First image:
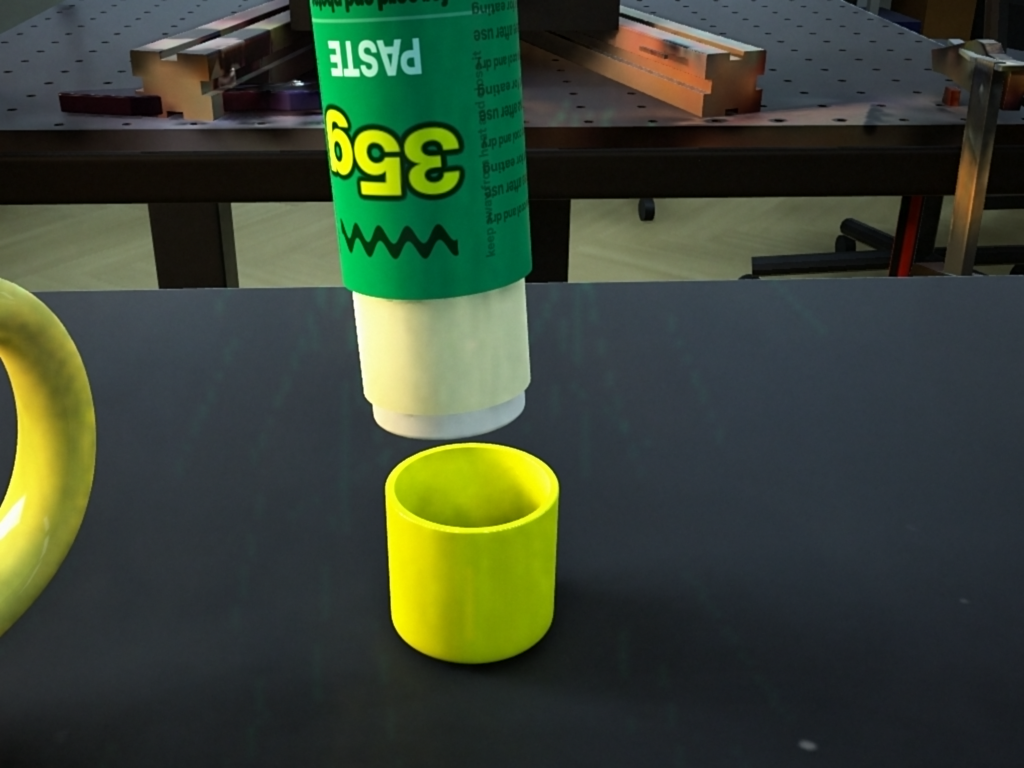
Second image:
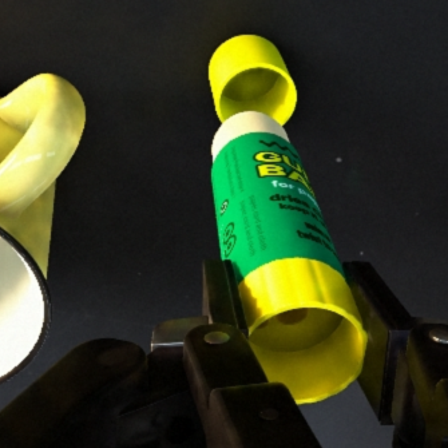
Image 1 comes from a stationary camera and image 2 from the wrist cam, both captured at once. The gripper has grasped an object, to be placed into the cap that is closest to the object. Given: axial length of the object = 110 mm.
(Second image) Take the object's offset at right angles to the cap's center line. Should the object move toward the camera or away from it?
toward
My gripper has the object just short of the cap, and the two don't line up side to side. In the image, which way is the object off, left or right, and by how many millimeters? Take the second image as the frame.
Left, 6.9 mm
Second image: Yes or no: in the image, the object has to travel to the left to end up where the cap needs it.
No
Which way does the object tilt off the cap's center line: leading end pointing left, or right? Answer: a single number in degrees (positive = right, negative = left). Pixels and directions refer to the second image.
0.6
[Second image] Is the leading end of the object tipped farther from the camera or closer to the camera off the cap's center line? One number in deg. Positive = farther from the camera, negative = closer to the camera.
6.7
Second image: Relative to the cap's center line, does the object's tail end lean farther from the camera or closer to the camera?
Closer
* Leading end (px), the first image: (450, 411)
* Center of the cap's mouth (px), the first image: (472, 485)
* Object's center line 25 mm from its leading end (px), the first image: (437, 263)
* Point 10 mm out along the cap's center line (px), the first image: (471, 435)
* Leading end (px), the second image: (248, 142)
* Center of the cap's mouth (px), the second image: (256, 101)
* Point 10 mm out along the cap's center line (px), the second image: (260, 114)
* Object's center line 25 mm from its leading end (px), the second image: (257, 175)
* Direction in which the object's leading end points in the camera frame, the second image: [-0.06, -0.50, 0.86]
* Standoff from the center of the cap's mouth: 18.7 mm
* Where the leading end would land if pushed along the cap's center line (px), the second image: (241, 117)
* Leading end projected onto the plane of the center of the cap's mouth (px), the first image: (451, 507)
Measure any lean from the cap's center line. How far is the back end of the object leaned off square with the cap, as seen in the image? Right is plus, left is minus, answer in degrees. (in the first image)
-4.0°
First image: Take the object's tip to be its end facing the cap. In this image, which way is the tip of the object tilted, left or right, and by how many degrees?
Right, 4.0 degrees
